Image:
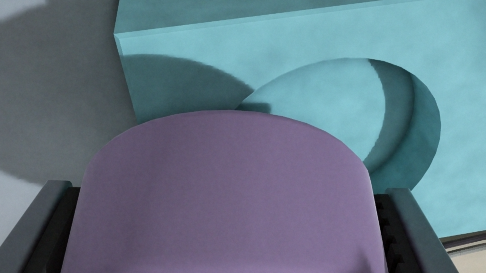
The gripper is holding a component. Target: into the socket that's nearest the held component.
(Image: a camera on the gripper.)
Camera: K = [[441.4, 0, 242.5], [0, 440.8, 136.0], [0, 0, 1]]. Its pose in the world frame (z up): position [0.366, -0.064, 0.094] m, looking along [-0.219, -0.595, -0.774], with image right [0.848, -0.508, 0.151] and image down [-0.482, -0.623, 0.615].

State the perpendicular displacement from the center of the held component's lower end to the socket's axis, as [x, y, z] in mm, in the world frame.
[18.2, -18.2, 0.0]

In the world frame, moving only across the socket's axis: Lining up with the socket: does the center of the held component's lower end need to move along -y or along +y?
-y

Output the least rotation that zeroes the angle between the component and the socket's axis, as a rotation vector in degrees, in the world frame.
[-10, 16, 0]

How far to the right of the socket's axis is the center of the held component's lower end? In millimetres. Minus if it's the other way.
-22.4

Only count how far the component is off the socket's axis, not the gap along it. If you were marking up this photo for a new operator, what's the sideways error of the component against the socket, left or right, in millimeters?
Left, 22.4 mm

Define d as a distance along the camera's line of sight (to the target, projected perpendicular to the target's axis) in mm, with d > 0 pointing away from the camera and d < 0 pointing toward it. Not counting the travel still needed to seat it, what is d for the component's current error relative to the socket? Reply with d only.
-12.8

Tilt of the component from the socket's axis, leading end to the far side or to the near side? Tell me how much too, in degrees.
Near side, 13.8°

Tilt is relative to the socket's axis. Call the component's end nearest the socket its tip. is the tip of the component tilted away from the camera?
no

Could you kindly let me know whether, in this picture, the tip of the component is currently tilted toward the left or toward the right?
The tip is tilted toward the right.

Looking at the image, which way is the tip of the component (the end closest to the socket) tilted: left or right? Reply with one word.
right
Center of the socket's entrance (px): [325, 163]
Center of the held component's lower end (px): [228, 192]
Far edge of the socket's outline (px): [340, 233]
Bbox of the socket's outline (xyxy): [207, 57, 440, 239]
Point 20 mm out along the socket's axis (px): [354, 227]
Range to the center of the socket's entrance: 10.8 cm
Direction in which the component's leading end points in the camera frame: [0.00, -0.82, 0.58]
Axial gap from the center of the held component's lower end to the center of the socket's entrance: 12.2 mm
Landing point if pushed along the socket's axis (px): [221, 153]
